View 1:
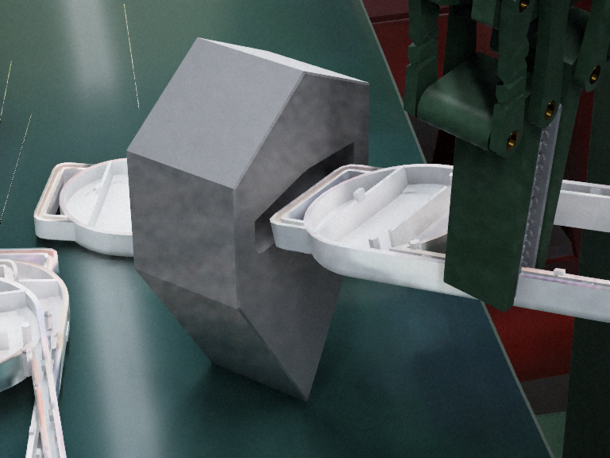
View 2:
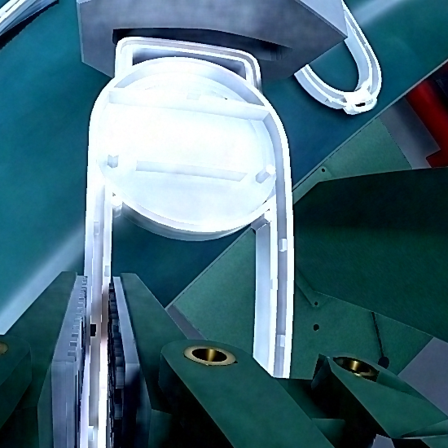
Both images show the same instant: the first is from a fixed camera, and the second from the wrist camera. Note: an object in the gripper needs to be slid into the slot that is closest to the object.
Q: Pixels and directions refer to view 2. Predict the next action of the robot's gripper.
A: Tilt the object's tail end 14° farther from the camera, pivoting on its leading end. Move the object 6.7 mm right and 2.8 mm farther from the camera. Then slide it straight in.
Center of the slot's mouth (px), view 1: (306, 193)
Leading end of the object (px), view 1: (307, 204)
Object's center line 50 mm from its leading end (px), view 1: (421, 222)
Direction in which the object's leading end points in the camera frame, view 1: [-0.77, -0.12, 0.62]
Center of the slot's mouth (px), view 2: (204, 40)
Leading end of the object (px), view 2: (186, 50)
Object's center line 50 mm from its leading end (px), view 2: (190, 170)
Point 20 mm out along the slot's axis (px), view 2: (208, 87)
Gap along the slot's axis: 5.6 mm
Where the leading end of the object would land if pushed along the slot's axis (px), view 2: (185, 37)
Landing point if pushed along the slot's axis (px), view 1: (294, 200)
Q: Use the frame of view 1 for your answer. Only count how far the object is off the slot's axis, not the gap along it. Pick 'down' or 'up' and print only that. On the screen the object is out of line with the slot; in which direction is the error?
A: down
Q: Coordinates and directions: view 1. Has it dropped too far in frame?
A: Yes
